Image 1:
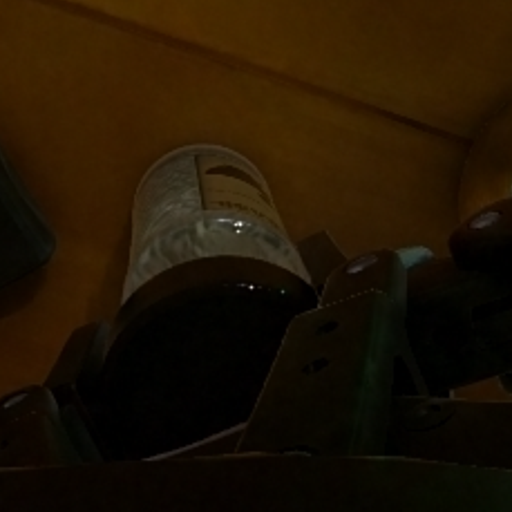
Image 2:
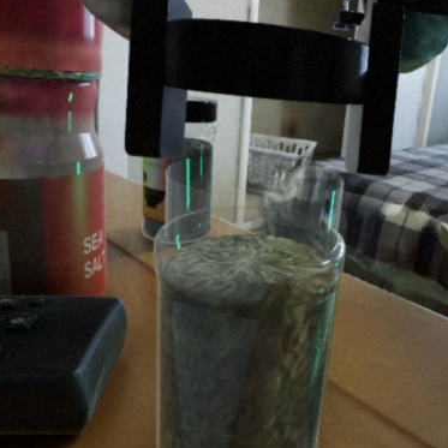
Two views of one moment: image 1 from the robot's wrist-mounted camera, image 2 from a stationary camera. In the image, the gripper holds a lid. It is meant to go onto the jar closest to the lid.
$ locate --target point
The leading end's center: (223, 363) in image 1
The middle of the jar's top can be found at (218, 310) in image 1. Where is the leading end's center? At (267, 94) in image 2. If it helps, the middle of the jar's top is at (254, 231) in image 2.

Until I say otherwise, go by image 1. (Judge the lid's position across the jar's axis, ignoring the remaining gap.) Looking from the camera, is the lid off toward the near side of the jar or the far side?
Near side
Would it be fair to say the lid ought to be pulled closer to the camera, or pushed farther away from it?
pushed
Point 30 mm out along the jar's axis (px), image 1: (229, 377)
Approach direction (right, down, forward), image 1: [-0.06, -0.15, 0.99]
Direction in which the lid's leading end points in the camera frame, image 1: [-0.05, -0.14, 0.99]
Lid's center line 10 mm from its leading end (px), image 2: (270, 49)
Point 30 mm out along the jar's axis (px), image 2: (263, 104)
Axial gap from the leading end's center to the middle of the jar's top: 32.1 mm
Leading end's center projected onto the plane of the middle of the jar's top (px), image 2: (258, 225)
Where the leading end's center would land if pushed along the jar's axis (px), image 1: (212, 292)
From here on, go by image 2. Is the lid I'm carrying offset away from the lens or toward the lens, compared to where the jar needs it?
It's offset away from the lens.
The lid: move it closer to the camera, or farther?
Closer
